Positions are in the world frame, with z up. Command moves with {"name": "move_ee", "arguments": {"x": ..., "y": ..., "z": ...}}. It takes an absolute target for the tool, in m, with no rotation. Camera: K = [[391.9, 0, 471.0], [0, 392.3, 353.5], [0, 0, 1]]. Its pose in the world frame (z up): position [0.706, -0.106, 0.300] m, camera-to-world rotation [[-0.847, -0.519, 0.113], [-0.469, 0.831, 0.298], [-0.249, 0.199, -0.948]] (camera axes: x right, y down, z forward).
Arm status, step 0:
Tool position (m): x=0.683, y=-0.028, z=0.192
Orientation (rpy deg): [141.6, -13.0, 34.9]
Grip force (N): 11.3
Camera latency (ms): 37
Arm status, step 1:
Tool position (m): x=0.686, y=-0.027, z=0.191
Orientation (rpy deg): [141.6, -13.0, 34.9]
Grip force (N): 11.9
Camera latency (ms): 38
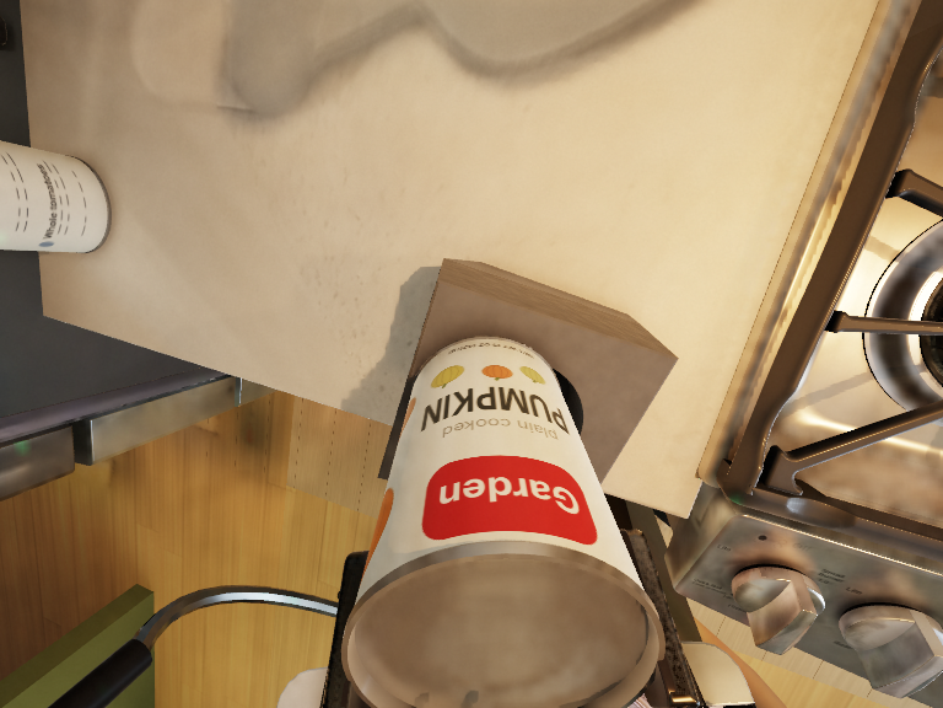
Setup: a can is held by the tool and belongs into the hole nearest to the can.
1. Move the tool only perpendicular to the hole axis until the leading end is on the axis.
{"name": "move_ee", "arguments": {"x": 0.669, "y": -0.021, "z": 0.185}}
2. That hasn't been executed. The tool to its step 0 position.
{"name": "move_ee", "arguments": {"x": 0.683, "y": -0.028, "z": 0.192}}
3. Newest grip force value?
11.9 N
